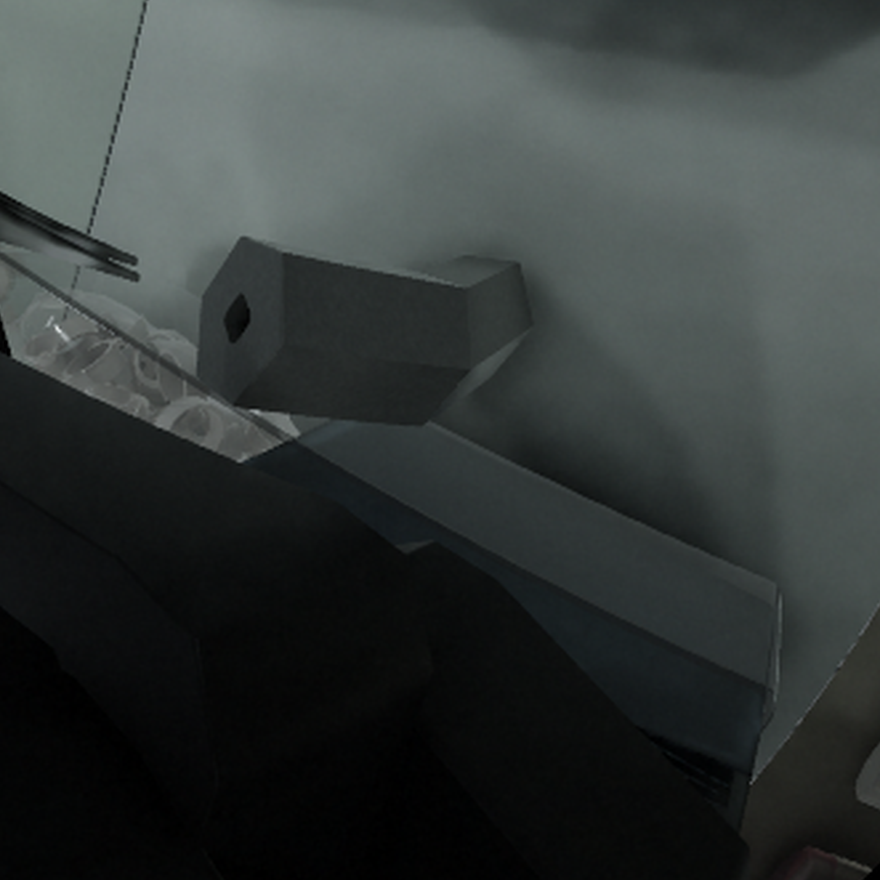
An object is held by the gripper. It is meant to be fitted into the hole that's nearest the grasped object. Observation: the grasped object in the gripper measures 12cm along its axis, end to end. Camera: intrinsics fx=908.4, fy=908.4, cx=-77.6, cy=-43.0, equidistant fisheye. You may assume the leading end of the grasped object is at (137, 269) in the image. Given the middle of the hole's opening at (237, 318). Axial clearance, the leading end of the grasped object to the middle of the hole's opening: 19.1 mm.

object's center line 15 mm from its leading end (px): (68, 244)
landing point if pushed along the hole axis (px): (222, 287)
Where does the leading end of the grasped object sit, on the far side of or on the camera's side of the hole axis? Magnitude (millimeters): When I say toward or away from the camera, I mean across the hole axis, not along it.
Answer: 9 mm to the far side
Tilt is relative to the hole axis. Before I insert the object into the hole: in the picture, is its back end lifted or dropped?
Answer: Lifted
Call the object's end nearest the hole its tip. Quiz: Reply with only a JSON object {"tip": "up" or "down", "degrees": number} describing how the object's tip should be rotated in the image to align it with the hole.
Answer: {"tip": "up", "degrees": 7}
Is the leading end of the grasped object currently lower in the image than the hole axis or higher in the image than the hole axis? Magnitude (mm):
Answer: 5 mm higher
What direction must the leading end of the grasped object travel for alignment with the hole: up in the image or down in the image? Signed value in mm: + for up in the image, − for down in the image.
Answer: -5
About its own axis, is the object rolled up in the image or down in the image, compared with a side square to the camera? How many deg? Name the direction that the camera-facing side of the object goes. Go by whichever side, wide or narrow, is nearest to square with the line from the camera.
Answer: Unclear from this view: somewhere between 4° down and 41° down. I'd look again from closer, or from another side.
